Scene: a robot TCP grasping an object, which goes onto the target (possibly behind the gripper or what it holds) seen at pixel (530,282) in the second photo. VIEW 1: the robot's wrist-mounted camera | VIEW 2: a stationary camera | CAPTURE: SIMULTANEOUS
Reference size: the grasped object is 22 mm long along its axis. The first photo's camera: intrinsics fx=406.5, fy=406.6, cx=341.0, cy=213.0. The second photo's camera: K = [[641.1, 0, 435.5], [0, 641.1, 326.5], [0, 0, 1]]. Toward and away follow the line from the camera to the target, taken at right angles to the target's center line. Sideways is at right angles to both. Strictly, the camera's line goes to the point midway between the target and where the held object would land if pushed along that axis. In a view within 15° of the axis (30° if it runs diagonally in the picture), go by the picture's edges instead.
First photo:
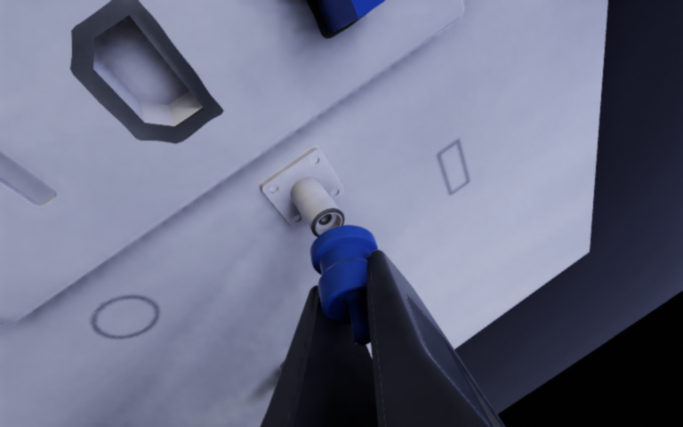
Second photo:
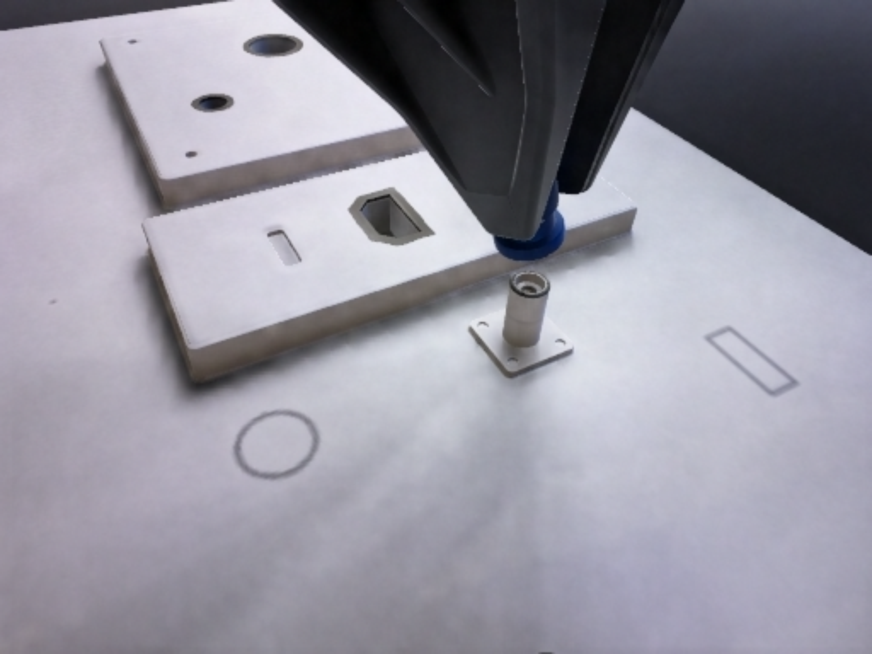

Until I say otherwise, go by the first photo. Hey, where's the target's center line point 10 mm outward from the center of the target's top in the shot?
(347,251)
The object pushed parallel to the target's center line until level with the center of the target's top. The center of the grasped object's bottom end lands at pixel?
(324,219)
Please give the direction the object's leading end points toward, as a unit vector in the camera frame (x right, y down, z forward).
[-0.17, -0.68, 0.71]
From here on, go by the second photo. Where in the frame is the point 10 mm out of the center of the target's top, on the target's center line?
(537,243)
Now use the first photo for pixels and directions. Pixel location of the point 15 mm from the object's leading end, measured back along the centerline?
(356,307)
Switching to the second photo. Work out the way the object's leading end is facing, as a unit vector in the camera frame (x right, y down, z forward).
[0.22, 0.61, 0.76]
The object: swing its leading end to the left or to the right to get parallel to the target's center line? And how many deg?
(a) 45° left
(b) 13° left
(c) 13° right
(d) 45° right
b
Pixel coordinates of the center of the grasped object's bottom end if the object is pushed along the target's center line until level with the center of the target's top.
(523,276)
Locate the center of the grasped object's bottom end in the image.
(529,237)
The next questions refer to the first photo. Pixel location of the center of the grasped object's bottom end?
(342,247)
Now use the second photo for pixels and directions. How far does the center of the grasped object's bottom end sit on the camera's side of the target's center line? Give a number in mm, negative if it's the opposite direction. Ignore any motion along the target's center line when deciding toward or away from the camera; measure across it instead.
-1
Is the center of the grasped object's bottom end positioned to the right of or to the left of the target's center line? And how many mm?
Left, 2 mm
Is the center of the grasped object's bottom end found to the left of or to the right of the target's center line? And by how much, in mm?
Left, 2 mm
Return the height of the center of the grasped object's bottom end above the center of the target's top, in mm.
10 mm
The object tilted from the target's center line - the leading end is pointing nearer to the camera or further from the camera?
Further
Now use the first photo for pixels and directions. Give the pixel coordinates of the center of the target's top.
(328,224)
